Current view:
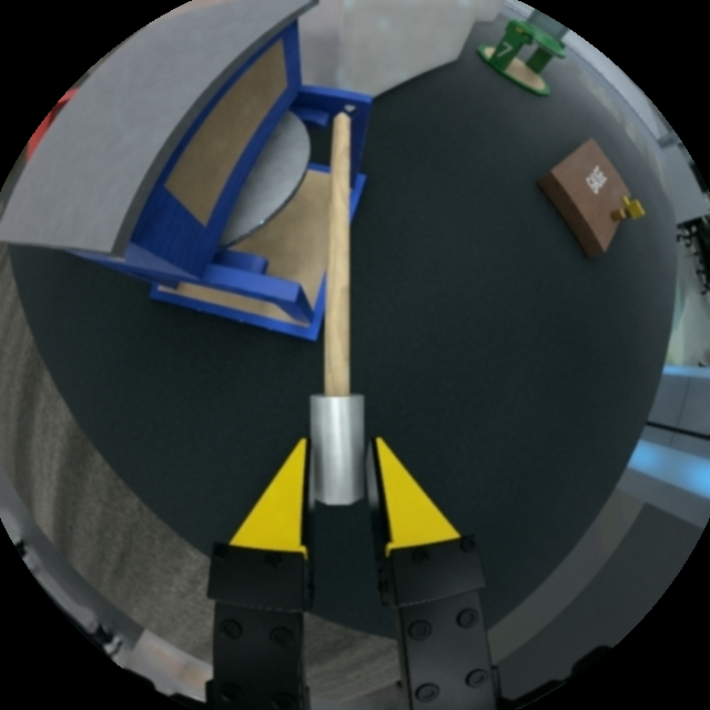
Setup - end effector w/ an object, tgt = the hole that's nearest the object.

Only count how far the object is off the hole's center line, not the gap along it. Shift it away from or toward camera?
Away

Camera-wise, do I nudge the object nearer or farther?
farther

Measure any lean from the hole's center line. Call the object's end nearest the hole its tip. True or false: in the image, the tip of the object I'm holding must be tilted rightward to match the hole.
True

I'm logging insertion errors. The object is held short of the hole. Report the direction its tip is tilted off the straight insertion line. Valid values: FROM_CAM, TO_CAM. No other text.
FROM_CAM

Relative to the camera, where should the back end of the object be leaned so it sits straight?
Away from the camera
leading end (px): (342, 114)
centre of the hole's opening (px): (349, 112)
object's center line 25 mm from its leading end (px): (341, 141)
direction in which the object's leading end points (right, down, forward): [0.00, -1.00, 0.09]
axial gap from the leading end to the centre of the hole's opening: 14.8 mm
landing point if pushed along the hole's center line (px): (349, 100)
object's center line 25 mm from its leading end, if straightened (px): (327, 144)
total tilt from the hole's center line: 16°
